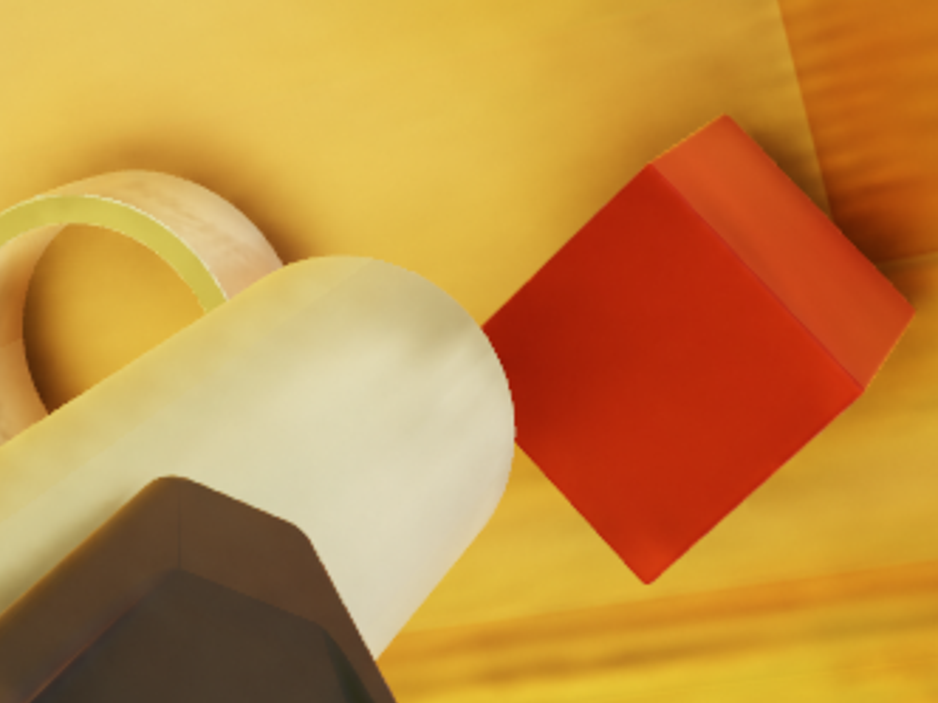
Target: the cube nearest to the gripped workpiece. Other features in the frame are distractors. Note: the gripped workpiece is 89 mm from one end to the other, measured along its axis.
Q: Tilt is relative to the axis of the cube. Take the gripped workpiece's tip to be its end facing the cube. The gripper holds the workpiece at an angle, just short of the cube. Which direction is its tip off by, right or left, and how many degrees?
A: Left, 4.2 degrees
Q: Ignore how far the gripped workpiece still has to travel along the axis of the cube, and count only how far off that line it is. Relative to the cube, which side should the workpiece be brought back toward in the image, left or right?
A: Right
